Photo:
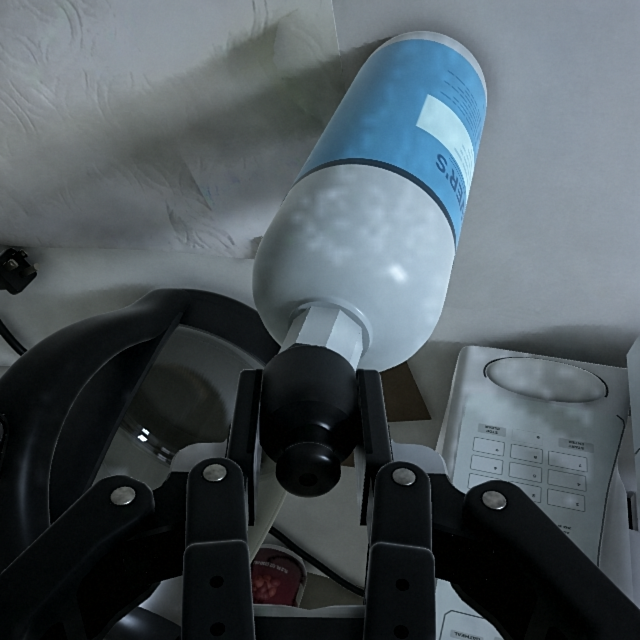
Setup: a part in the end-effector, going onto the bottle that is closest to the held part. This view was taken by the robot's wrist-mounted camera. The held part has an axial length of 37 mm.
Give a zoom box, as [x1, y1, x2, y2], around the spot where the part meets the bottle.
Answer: [190, 290, 430, 530]
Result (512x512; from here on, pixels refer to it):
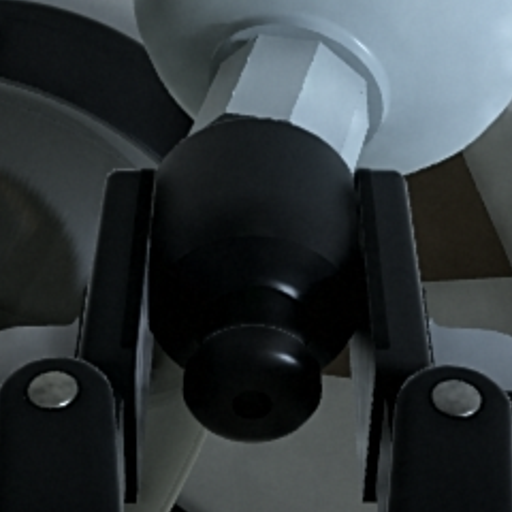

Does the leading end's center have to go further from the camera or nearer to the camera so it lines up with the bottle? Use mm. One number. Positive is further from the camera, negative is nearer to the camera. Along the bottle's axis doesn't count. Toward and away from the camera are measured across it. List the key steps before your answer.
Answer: Leading end at [253, 199], bottle at [264, 173]
Gap along the axis ≈ 4.8 mm
Pushed straight on, it lands at [263, 173]
Its miss has a component of 0.2 px further from the camera
Scale that way ≈ 4.94 px/mm
Offset = 0.2 / 4.94 = 0.0 mm
Final answer: 0.0

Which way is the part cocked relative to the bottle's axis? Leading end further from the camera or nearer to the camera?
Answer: further

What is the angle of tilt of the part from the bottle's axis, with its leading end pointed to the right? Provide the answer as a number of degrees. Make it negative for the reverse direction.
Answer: -13
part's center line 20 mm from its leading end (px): [252, 302]
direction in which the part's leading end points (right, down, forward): [-0.01, -0.54, 0.84]
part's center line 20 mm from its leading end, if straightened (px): [207, 316]
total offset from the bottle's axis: 0.0 mm
